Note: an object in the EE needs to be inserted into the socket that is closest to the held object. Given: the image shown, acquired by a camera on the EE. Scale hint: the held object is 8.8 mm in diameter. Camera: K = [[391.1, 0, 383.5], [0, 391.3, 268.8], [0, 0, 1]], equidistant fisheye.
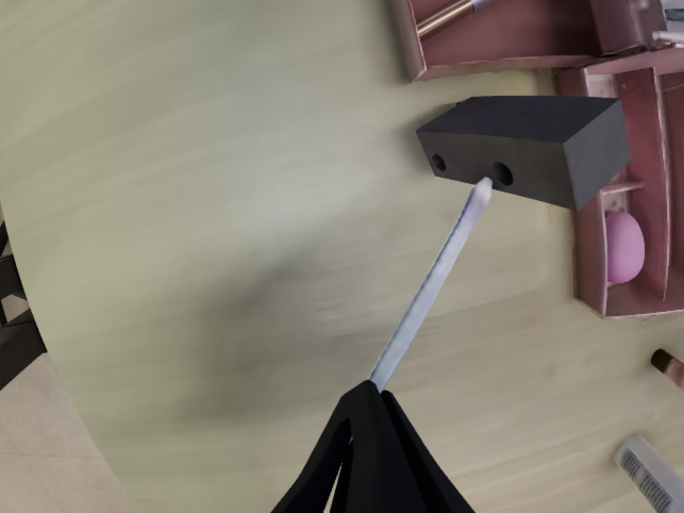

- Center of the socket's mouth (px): (502,173)
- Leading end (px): (488,180)
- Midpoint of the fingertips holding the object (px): (366,393)
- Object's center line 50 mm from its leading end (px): (434,280)
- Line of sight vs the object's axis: 55 degrees
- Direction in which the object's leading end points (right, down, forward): [0.50, -0.82, 0.28]
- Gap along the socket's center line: 0.7 mm
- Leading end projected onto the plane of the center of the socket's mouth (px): (489,179)
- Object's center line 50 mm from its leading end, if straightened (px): (395,249)
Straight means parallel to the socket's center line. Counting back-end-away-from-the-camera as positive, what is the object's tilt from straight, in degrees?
-5 degrees
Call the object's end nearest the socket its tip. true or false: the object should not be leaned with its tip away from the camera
true
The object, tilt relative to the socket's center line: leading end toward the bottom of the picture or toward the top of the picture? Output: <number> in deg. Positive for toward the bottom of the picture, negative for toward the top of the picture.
-20
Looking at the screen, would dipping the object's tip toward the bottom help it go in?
Yes
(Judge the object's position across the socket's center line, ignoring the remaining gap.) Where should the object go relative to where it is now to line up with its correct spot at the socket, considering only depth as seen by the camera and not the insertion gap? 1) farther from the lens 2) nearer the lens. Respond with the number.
2
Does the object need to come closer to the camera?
Yes.
